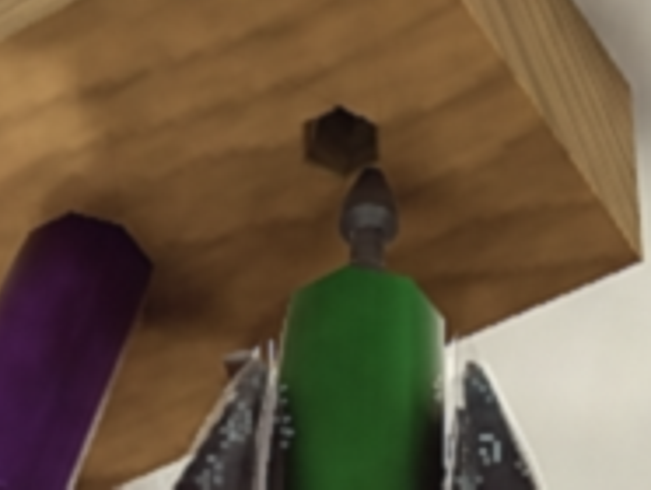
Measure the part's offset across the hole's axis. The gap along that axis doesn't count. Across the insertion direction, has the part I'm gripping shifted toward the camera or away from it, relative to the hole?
It has shifted away from the camera.

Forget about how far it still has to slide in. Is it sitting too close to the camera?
No

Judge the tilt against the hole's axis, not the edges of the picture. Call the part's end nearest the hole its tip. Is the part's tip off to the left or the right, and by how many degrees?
The left, 5°

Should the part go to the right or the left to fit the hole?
It should go to the left.

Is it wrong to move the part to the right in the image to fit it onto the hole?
Yes
